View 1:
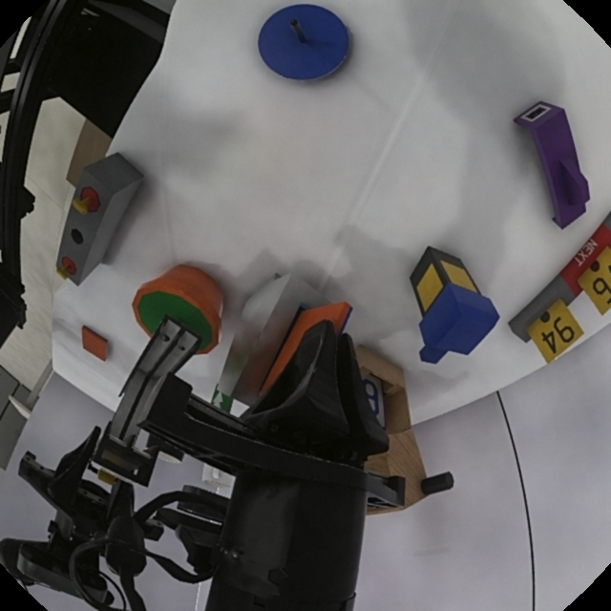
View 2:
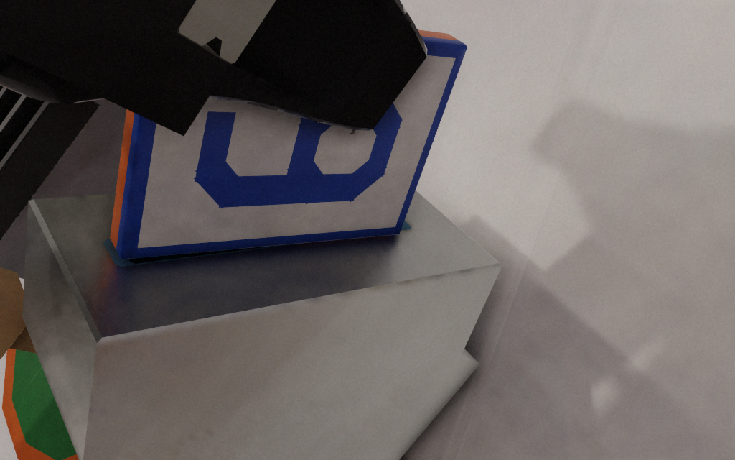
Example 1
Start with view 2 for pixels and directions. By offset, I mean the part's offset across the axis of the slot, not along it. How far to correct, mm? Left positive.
-1.1 mm
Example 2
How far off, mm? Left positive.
1.1 mm
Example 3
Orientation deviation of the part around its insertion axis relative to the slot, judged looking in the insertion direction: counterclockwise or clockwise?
clockwise
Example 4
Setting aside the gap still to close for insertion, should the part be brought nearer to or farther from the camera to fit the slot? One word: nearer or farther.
farther
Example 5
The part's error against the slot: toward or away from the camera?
Toward
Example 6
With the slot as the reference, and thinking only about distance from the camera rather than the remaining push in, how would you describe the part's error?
Closer to the camera than the target
